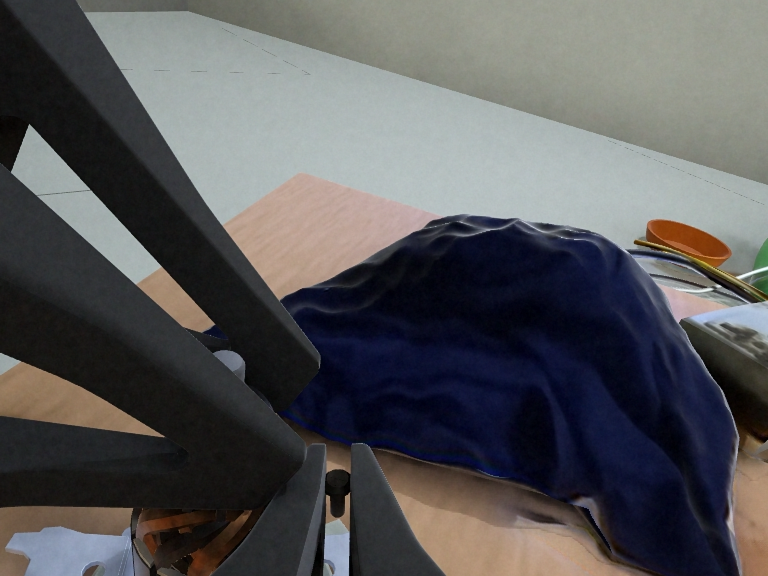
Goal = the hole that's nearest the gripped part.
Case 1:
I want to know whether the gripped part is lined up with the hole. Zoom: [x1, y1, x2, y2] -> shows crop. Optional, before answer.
[240, 396, 420, 576]
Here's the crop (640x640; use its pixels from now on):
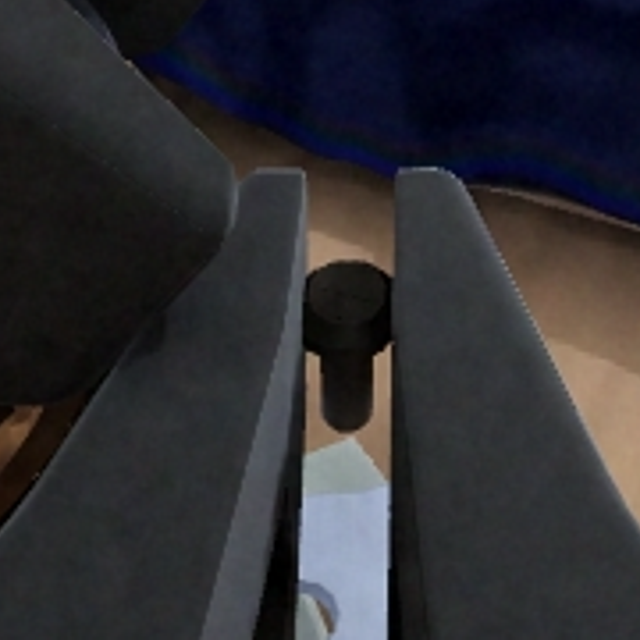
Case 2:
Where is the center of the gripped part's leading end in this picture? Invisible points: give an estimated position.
x=347, y=415
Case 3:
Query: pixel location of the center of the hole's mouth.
x=302, y=614
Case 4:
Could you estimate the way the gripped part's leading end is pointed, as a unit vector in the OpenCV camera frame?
[-0.04, 0.84, 0.54]
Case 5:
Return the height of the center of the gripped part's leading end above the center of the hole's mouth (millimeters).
22.4
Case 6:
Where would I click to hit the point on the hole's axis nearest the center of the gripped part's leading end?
x=356, y=377
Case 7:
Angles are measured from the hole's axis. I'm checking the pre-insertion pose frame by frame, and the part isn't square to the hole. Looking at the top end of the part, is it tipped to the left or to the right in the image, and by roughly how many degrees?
To the left, about 8°
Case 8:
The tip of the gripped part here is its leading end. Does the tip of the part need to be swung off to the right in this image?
No.
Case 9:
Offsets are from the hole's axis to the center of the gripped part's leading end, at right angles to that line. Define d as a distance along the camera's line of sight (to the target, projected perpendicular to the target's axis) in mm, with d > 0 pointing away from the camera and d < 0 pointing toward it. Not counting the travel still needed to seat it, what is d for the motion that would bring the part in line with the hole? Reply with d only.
2.4
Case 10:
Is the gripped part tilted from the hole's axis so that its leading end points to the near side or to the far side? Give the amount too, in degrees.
2 degrees to the far side
